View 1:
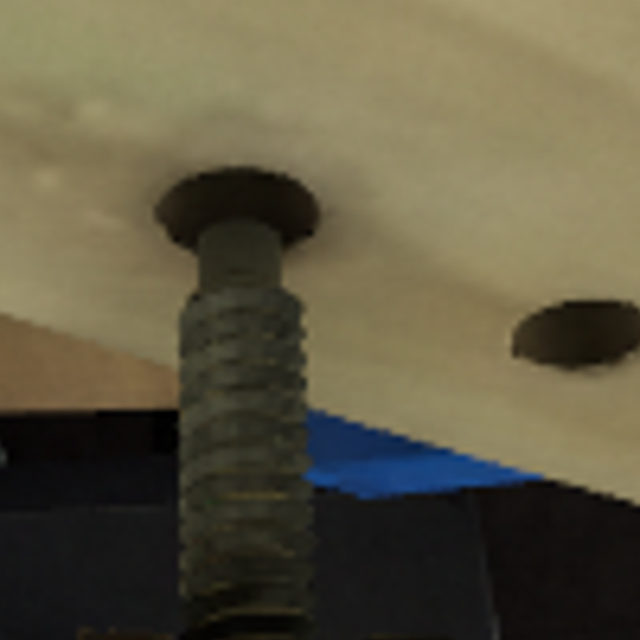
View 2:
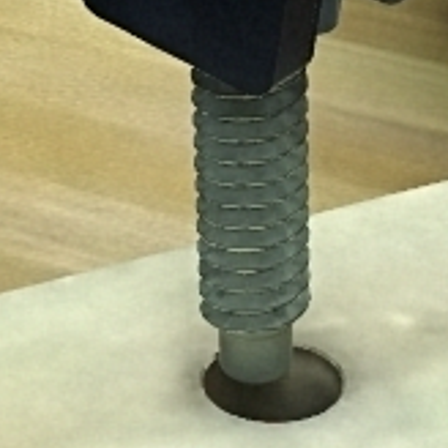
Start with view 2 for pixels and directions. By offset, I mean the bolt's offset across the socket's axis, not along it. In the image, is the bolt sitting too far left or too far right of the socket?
Left

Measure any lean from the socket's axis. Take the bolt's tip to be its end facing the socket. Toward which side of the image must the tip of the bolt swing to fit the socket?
Left

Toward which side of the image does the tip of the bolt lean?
Right

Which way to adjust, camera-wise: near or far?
Near.

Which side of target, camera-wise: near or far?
Far.

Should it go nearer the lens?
Yes
